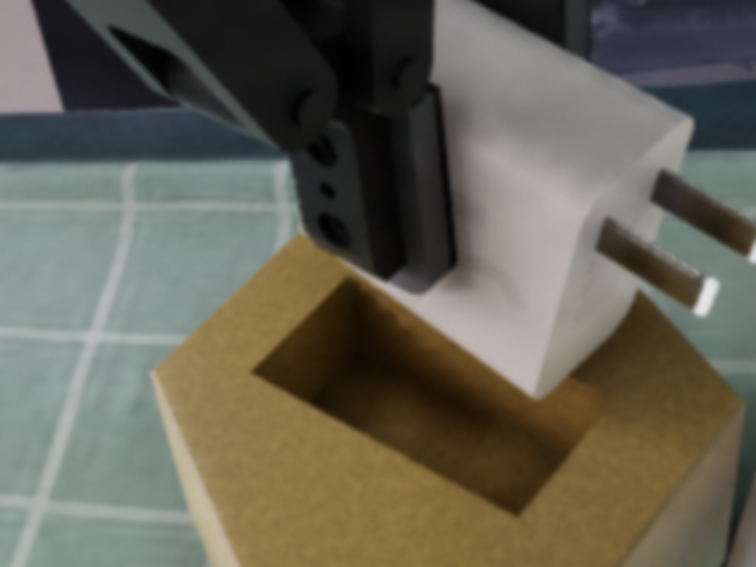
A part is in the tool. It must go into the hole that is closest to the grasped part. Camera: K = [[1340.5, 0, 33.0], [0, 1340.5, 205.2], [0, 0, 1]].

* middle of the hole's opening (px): (423, 384)
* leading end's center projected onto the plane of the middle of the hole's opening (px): (457, 306)
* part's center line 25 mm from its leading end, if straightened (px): (448, 170)
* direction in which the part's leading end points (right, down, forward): [0.12, 0.66, 0.74]
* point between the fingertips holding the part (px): (452, 175)
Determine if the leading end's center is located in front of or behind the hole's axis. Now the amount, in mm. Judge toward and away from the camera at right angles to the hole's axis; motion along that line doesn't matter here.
behind, 17.5 mm
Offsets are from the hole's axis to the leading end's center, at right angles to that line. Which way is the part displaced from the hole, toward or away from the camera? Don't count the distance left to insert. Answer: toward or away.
away
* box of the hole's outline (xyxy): [250, 275, 616, 517]
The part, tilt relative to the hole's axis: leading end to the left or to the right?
left
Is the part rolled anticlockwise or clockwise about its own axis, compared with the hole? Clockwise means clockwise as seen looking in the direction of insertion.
clockwise
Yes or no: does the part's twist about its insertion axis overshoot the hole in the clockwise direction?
Yes
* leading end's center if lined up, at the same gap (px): (421, 358)
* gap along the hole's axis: 6.5 mm
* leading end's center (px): (455, 280)
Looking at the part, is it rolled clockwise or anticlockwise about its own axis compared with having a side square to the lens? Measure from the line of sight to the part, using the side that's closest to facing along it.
clockwise
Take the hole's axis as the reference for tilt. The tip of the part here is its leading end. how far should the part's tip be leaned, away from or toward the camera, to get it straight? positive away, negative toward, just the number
-7°
